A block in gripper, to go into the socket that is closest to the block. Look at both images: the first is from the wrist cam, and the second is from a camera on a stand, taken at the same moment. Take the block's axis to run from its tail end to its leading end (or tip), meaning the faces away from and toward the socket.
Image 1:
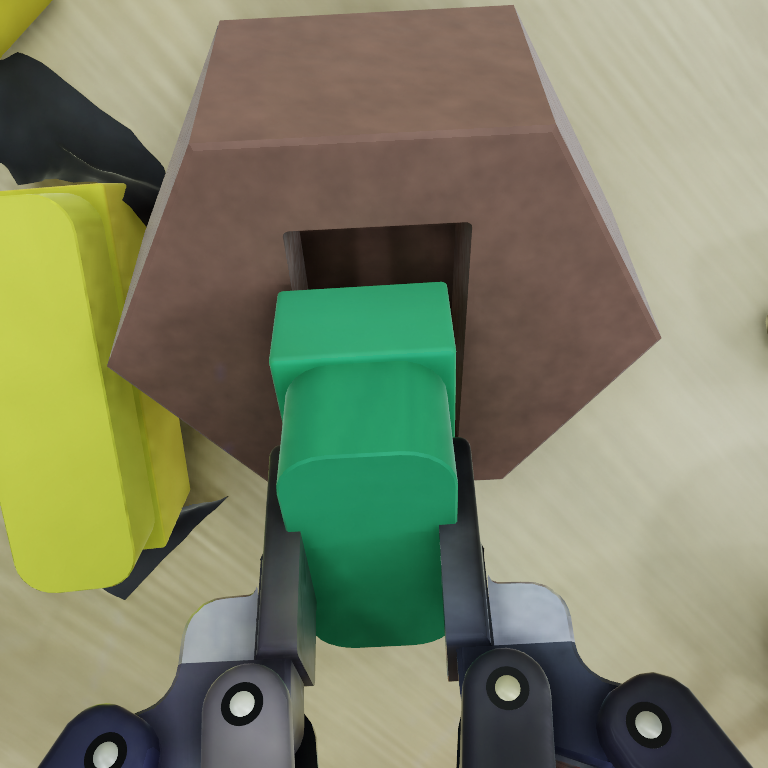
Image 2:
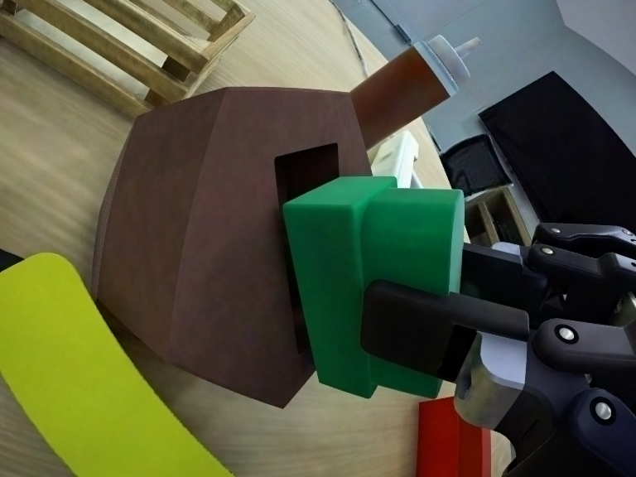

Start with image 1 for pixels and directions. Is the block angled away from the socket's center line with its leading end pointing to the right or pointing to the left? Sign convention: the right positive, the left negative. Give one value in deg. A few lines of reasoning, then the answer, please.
Leading end at (373, 406)
30 mm back along its center line: (375, 524)
If it were straight, that would be at (377, 532)
The difference has a component of 1.6 px to the left
At about 5.44 px/mm, that's 1.6 / 5.44 = 0.3 mm
Its tail end leans asin(0.3 / 30) = 1° that way, so its leading end points to the right
=> 1
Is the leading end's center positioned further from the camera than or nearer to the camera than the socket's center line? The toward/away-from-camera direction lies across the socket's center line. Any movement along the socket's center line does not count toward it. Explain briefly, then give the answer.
Image 1: leading end at (373, 406), socket at (383, 354)
Image 2: leading end at (330, 285), socket at (317, 250)
Let g be the gap along the axis, d the offset away from image 1's camera, and s the offset to the right in image 1
s ≈ -2.7 mm
In image 1 it looks 10.9 mm out along the axis: 0.73 g + 0.68 d + 0.01 s = 10.9
In image 2 it looks 9.8 mm across the axis (down is positive): 0.87 d - 0.48 s = 9.8
Solving: g = 5.9 mm, d = 9.8 mm
=> Further
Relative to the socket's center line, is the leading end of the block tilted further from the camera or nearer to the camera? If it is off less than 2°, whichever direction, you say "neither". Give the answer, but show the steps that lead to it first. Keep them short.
If it were straight, the block would be seen about 51° from end-on
It's seen about 46° from end-on
Its tail end leans 51 - 46 = 5° nearer to the camera, so its leading end points further from the camera
=> Further
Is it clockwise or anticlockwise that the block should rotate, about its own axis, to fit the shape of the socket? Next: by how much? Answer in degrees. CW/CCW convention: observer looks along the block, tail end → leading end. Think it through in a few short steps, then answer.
Across its leading end, its midline runs from (299, 410) to (446, 402)
Matched to the socket, that would run from (299, 409) to (446, 403)
So it's rolled about 1° anticlockwise
=> 1° clockwise
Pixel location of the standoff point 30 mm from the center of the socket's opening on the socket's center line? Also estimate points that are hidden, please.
(389, 475)
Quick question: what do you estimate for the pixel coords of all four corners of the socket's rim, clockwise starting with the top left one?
(281, 231), (472, 221), (458, 443), (319, 450)
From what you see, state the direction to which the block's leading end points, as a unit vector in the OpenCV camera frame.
[-0.02, -0.70, 0.72]
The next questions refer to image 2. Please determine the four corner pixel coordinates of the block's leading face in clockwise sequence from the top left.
(281, 204), (341, 176), (359, 330), (319, 384)
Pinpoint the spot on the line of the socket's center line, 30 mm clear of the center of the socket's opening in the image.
(409, 269)
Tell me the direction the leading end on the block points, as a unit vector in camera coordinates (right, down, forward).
[-0.84, -0.08, 0.54]
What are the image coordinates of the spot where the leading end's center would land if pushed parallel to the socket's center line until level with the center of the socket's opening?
(315, 281)
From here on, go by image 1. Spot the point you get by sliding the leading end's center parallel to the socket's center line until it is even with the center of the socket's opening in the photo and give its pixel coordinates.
(372, 385)
